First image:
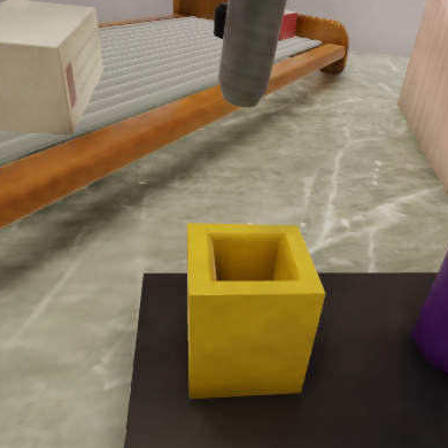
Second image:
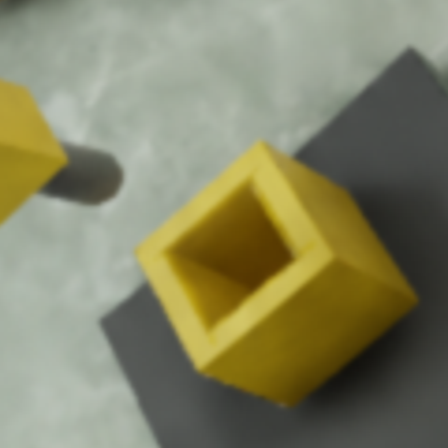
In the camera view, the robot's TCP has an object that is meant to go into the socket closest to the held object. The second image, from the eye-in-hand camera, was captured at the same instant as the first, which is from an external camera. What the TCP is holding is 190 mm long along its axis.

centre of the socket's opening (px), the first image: [250, 255]
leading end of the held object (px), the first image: [239, 100]
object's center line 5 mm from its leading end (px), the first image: [245, 68]
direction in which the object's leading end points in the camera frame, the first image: [-0.22, 0.69, 0.69]
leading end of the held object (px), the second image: [108, 181]
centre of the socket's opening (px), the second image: [230, 254]
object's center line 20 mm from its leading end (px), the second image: [21, 160]
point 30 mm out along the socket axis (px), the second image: [125, 200]
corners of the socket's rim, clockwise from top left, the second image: [165, 251], [249, 178], [297, 256], [209, 330]
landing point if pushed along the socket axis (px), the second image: [214, 236]
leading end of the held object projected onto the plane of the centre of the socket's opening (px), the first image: [229, 256]
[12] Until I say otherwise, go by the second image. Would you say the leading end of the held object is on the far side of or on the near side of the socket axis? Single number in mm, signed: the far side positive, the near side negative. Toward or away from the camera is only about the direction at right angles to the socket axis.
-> 4.4
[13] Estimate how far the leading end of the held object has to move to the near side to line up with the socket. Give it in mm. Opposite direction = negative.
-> 4.4
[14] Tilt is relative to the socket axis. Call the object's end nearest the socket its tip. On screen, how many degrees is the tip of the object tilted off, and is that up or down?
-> 8°, up
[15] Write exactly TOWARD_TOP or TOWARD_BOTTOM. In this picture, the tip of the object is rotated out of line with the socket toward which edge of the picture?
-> TOWARD_TOP
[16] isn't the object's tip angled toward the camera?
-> no
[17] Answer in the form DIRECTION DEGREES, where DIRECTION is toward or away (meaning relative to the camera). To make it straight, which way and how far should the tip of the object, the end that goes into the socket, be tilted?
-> toward 2
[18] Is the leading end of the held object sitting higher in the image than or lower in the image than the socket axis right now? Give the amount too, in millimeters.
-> higher, 1.3 mm
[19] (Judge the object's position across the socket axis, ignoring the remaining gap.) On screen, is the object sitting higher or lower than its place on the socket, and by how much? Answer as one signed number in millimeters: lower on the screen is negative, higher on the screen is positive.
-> +1.3 mm
